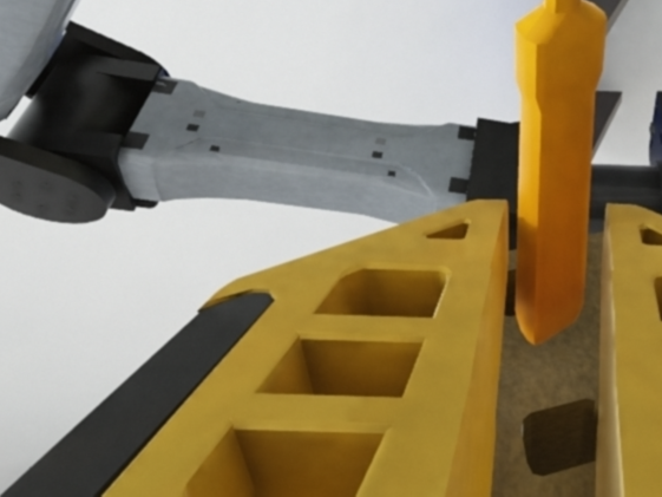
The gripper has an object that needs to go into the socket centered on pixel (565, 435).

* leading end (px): (549, 319)
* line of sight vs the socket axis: 22.5°
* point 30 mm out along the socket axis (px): (573, 332)
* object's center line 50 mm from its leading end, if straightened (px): (558, 63)
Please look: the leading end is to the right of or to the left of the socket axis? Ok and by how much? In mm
left, 3.5 mm
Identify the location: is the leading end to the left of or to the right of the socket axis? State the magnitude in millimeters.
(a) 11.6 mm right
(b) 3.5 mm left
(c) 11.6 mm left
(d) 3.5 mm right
b
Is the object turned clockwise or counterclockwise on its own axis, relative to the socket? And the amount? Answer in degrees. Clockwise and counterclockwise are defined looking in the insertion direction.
counterclockwise, 21.1°
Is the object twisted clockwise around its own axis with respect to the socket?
no
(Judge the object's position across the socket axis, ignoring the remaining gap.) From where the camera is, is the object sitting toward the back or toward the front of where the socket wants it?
back
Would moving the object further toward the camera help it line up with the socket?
Yes
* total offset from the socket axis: 10.0 mm
